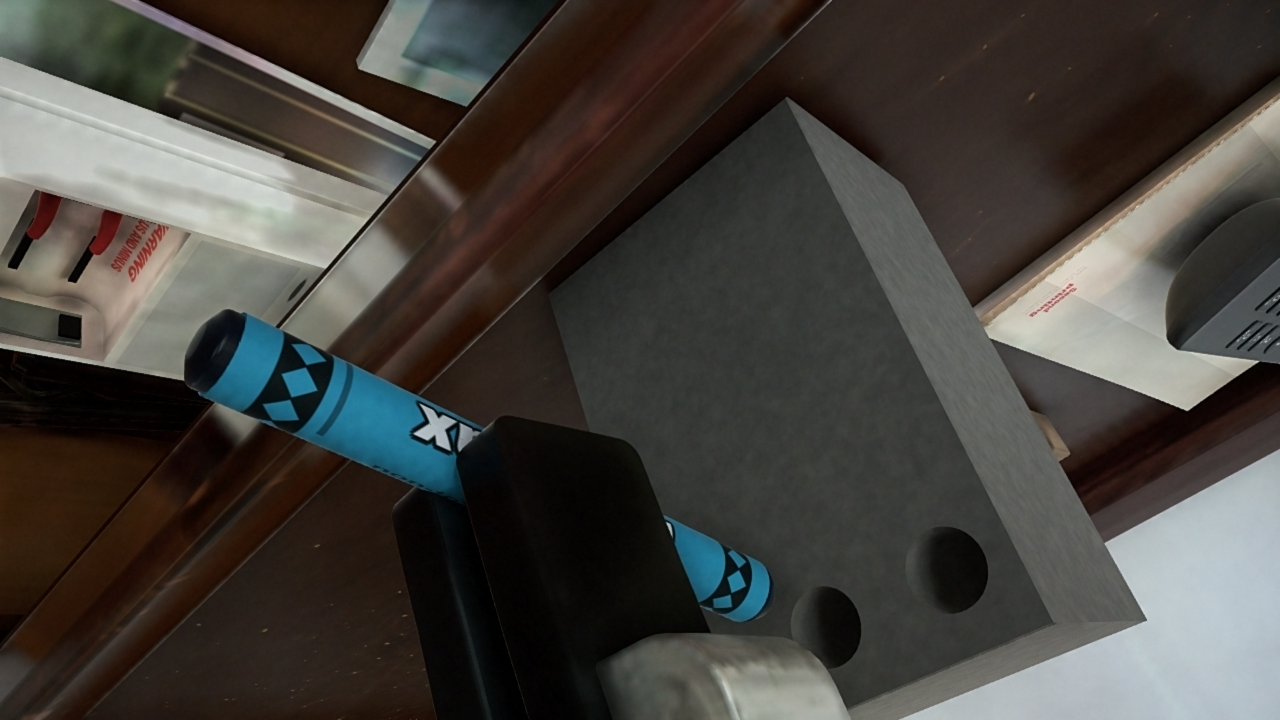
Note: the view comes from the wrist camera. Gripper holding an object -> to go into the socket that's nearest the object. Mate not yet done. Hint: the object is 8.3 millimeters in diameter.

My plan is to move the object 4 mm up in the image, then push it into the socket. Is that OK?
Not yet. That move goes the wrong way. Tilt the object's rear end 16 deg down in the image and 8 deg closer to the camera, pivoting on its leading end. Shift the object 4 mm down in the image. Then slide it straight in.
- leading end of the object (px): (759, 596)
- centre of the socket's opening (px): (825, 627)
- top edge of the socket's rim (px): (823, 586)
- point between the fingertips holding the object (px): (511, 474)
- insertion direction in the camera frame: [0.64, 0.19, 0.74]
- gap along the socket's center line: 18 mm
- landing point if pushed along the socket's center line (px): (826, 598)
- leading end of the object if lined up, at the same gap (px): (758, 628)
